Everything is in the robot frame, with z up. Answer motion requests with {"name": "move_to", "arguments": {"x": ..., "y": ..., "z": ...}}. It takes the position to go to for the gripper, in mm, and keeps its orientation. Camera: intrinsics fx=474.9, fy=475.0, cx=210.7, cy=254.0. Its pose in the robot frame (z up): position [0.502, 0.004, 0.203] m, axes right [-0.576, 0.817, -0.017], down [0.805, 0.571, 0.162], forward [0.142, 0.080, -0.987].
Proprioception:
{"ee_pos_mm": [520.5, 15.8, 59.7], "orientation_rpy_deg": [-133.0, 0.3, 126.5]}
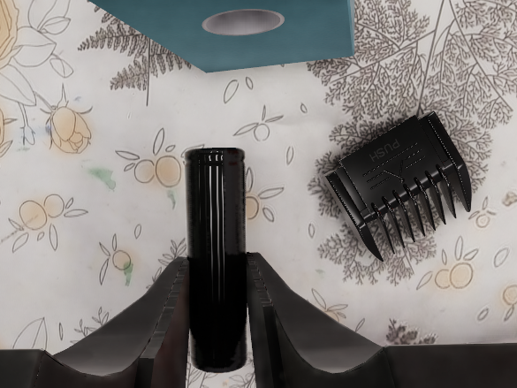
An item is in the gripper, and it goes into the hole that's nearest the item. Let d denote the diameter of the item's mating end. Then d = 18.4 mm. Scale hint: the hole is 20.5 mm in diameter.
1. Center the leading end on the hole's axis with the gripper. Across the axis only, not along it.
{"name": "move_to", "arguments": {"x": 514.8, "y": 23.2, "z": 64.0}}
